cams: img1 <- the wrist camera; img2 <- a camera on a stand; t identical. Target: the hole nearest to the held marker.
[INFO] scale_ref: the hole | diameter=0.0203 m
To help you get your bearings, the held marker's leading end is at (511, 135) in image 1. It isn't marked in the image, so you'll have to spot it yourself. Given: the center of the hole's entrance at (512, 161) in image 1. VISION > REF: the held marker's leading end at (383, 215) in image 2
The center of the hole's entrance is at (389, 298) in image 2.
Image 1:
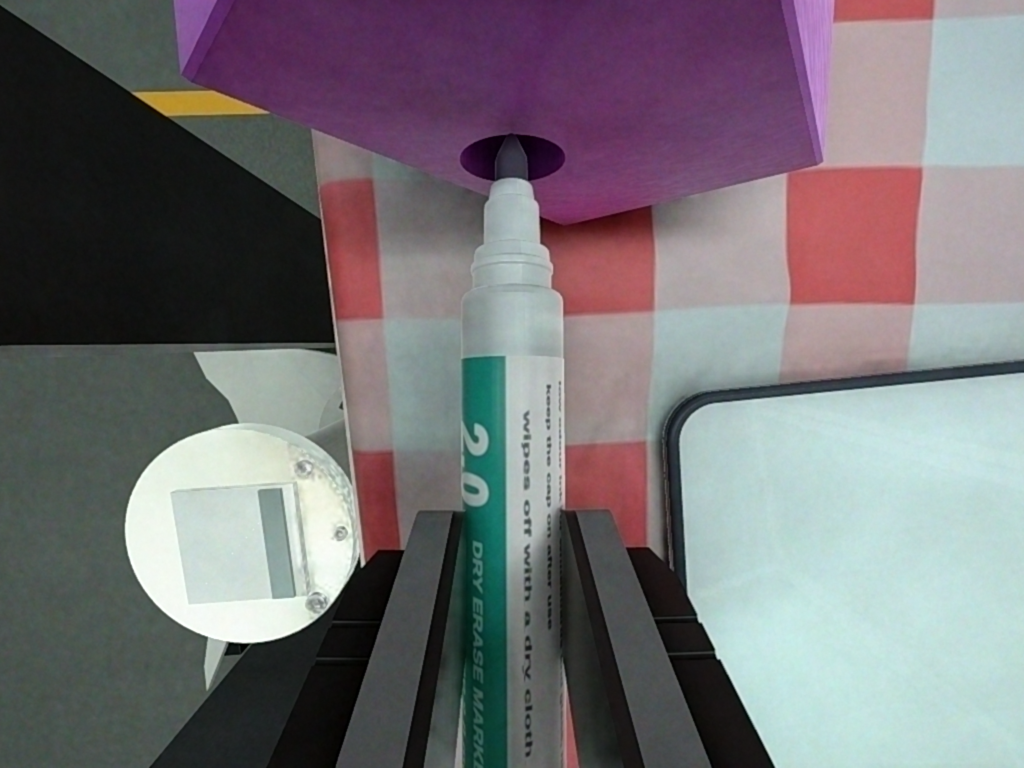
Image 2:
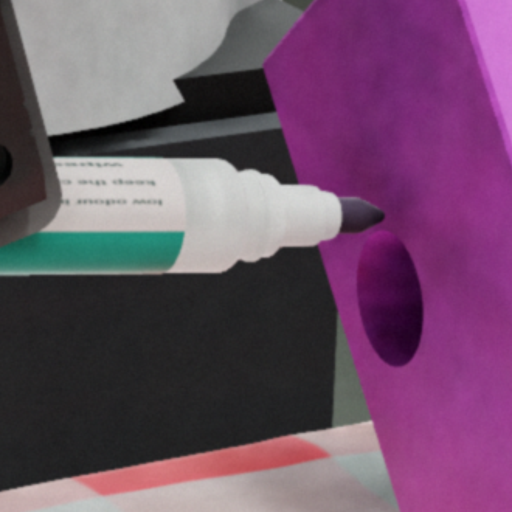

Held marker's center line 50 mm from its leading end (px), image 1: (512, 446)
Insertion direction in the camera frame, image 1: [-0.01, -0.99, -0.11]
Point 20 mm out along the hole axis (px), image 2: (268, 315)
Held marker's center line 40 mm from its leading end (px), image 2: (134, 215)
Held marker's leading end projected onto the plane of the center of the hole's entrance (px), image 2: (392, 214)
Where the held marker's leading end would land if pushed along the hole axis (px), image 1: (511, 125)
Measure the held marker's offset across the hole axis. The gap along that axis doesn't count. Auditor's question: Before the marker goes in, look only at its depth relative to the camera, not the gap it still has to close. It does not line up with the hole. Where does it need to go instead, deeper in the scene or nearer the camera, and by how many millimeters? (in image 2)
Deeper in the scene, 4 mm
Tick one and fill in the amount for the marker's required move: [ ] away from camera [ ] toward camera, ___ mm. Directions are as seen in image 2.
Away from camera, 4 mm
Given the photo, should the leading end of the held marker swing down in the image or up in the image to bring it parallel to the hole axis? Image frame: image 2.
Up
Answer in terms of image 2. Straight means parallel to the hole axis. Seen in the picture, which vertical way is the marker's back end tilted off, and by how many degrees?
Up, 6°
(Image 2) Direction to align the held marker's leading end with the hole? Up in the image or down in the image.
Down
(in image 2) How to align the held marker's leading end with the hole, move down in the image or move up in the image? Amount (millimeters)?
Down, 12 mm
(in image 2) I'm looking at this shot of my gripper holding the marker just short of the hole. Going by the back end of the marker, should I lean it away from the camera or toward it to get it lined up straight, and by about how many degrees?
Away from the camera, 2°
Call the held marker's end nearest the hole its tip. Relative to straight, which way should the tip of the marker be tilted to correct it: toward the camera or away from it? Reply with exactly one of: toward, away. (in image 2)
toward
